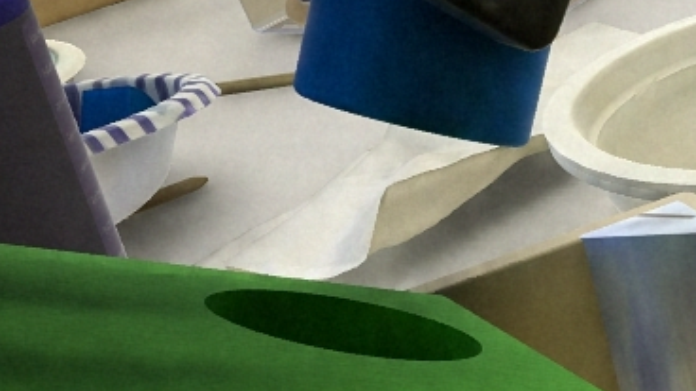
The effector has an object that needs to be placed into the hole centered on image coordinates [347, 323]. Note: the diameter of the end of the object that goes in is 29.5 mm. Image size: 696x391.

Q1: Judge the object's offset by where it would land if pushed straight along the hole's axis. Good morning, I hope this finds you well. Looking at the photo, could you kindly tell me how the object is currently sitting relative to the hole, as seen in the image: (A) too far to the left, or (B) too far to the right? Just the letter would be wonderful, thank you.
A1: B

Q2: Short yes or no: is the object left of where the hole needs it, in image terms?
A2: No

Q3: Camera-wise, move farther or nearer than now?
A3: Nearer
